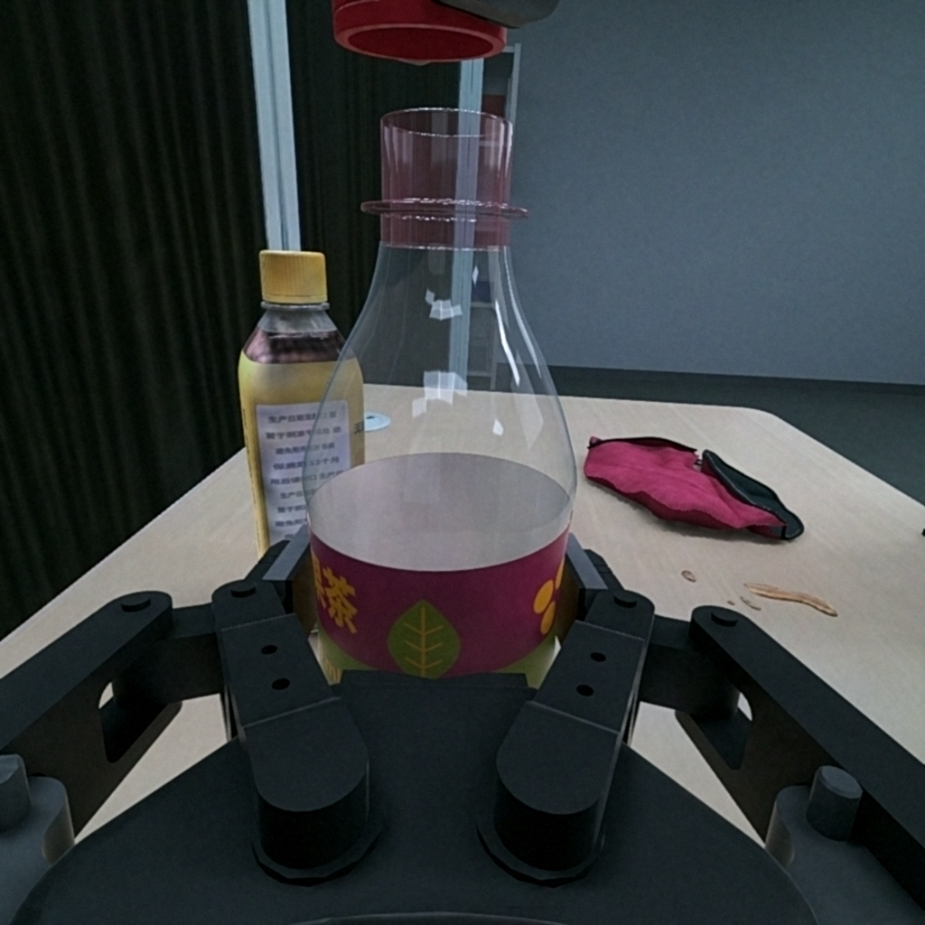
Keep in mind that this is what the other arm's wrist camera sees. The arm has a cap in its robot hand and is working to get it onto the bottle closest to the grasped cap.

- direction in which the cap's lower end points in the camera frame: [-0.03, 0.88, 0.48]
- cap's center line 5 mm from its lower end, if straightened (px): (421, 9)
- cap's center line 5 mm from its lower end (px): (420, 8)
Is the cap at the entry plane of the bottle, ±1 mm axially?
no
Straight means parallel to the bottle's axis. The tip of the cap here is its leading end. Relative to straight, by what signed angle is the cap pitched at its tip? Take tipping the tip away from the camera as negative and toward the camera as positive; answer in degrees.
-6°
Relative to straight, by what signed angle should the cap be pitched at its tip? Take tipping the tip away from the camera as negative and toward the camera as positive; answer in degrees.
+6°
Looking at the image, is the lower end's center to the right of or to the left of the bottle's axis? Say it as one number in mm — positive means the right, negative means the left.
-5.1
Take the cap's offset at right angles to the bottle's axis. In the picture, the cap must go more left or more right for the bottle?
More right
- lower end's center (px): (421, 45)
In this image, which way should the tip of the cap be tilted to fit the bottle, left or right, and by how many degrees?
Left, 2 degrees
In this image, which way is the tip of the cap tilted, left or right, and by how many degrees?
Right, 2 degrees
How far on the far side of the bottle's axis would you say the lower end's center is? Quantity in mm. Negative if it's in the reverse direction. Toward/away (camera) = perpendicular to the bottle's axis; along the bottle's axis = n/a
-2.4
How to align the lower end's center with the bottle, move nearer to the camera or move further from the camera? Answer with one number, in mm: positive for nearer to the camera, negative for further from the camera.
-2.4
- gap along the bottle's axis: 10.8 mm
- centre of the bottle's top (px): (447, 123)
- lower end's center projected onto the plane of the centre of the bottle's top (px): (420, 118)
